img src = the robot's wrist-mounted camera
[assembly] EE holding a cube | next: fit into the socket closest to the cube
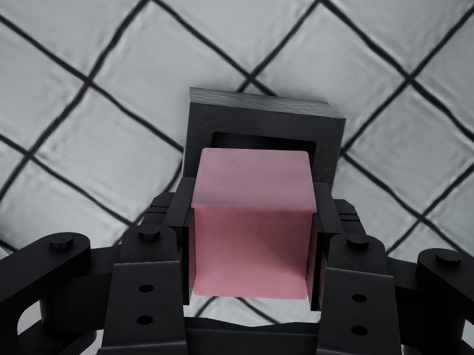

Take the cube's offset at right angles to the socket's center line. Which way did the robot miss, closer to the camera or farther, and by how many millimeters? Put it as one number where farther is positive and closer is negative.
-3.0 mm
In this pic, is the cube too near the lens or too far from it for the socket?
Too near
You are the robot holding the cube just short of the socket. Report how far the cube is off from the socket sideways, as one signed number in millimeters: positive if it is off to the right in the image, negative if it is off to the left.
-2.2 mm
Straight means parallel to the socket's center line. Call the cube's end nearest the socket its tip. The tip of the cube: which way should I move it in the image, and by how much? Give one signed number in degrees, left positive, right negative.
10.0°
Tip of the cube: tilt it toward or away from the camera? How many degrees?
Away, 8.1°
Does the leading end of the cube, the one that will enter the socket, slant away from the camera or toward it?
toward
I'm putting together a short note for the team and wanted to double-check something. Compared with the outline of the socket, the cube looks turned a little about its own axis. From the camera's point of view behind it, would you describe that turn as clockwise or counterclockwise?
Counterclockwise
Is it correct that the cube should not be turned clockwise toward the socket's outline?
No
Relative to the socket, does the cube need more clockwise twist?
Yes.
